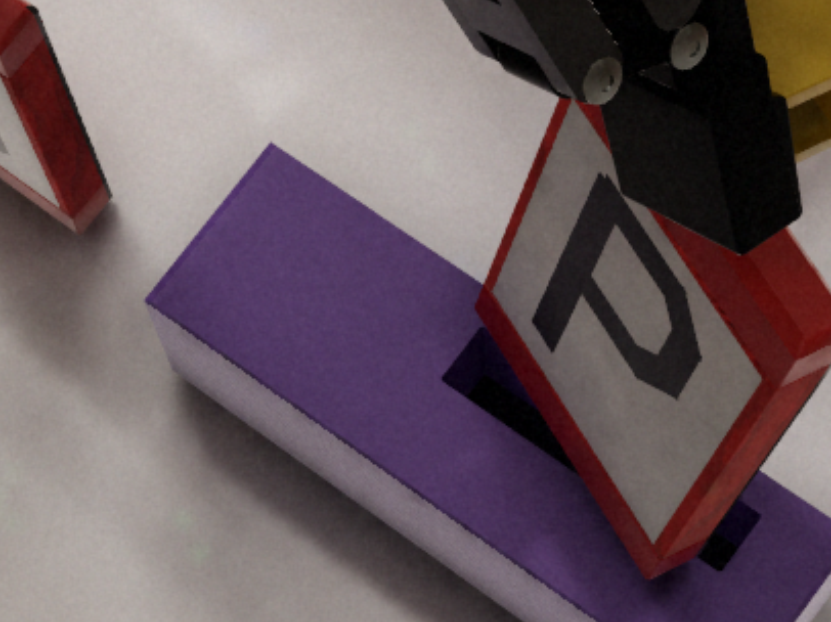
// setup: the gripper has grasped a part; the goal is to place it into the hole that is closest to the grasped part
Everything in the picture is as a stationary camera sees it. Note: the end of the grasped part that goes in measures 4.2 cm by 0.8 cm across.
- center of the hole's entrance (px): [598, 446]
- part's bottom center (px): [582, 430]
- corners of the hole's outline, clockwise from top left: [481, 325], [762, 515], [720, 572], [439, 379]
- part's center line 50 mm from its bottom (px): [678, 253]
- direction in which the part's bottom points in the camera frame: [-0.04, 0.44, 0.90]
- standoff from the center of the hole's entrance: 3.4 mm
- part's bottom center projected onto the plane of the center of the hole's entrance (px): [582, 438]
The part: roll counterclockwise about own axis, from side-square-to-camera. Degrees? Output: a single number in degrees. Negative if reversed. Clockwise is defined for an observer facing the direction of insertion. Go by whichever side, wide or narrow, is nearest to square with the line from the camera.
-33
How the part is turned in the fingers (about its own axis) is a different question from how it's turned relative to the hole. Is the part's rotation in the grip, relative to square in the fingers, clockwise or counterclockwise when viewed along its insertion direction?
Clockwise
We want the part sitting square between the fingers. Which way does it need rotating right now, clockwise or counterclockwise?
It needs rotating counterclockwise, by 8°.
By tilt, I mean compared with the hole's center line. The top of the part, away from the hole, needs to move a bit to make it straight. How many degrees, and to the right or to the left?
11° to the left
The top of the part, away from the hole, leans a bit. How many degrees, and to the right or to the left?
11° to the right
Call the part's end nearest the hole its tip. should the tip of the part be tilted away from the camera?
yes
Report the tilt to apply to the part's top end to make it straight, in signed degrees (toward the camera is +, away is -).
+8°
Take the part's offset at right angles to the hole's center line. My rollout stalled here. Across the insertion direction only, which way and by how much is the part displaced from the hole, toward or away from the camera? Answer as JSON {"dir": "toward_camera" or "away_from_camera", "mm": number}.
{"dir": "away_from_camera", "mm": 0.9}
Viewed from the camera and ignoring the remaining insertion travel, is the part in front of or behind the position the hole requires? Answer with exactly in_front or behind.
behind
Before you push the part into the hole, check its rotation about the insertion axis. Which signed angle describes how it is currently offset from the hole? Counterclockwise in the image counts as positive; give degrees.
-24°
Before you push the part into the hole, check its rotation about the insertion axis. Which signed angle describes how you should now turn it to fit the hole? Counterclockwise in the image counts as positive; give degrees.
+24°
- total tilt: 13°
